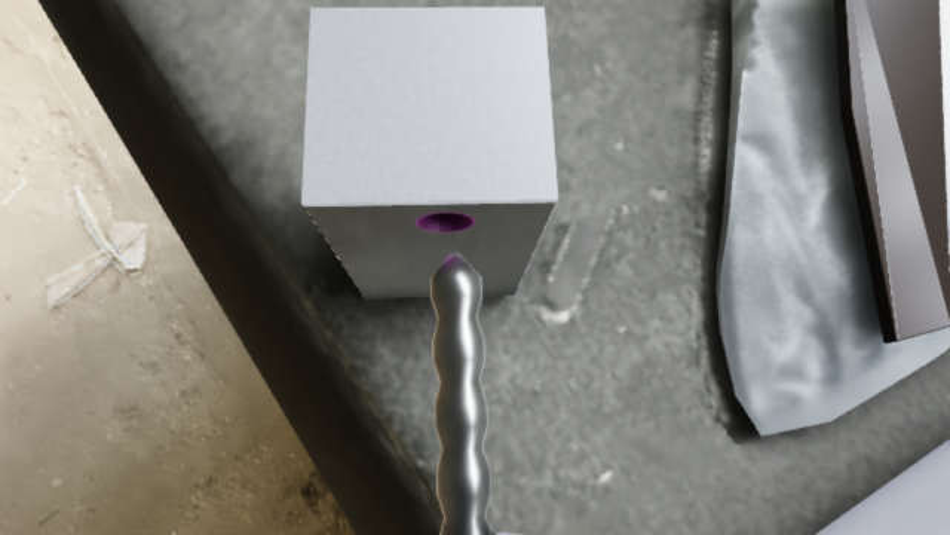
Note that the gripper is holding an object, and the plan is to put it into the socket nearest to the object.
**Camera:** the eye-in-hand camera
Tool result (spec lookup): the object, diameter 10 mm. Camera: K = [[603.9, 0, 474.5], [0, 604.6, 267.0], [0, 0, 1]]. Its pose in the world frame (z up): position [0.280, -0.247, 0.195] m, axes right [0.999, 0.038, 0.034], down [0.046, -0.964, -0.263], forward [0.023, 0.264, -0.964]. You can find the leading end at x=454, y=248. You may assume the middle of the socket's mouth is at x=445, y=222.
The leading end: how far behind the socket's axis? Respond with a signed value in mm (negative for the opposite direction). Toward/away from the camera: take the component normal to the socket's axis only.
-7.2
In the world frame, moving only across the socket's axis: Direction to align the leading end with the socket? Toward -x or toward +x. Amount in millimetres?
-x, 1.8 mm
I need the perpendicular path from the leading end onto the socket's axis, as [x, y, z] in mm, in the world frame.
[-1.8, -0.1, -7.2]
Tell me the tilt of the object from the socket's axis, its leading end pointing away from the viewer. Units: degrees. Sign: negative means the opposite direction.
-5
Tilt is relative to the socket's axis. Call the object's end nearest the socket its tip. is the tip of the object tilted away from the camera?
no
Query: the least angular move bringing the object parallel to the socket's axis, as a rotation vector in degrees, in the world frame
[-5, 0, -1]
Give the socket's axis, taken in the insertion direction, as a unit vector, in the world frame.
[-0.07, 1.00, 0.00]
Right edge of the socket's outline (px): x=473, y=222
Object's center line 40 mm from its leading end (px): x=462, y=458
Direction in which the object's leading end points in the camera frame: [-0.04, -0.98, 0.18]
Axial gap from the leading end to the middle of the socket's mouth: 7.9 mm
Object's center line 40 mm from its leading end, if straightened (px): x=459, y=460
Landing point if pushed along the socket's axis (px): x=453, y=210
